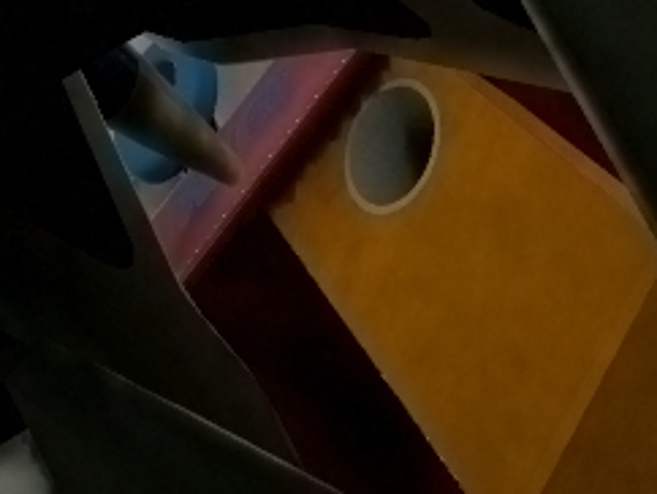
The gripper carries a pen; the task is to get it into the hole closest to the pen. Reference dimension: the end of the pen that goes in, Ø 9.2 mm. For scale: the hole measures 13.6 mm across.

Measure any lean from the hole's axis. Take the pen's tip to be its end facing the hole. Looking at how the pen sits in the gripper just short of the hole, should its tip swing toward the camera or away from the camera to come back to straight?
Its tip should swing 8° toward the camera.
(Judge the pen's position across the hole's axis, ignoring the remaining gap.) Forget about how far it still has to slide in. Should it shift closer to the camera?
No
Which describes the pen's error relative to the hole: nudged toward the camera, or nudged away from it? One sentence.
It's nudged toward the camera.
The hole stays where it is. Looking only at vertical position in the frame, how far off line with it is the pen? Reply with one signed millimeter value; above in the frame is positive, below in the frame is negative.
-12 mm
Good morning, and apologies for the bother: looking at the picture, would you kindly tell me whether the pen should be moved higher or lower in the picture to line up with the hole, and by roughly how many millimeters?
Higher, by 12 mm
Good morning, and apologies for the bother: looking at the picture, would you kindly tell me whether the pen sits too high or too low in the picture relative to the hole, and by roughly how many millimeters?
Too low, by 12 mm
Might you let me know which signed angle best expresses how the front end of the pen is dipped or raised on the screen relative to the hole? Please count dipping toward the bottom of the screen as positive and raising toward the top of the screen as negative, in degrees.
+3°
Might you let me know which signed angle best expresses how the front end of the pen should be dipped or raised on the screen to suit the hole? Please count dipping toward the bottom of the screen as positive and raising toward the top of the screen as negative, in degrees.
-3°
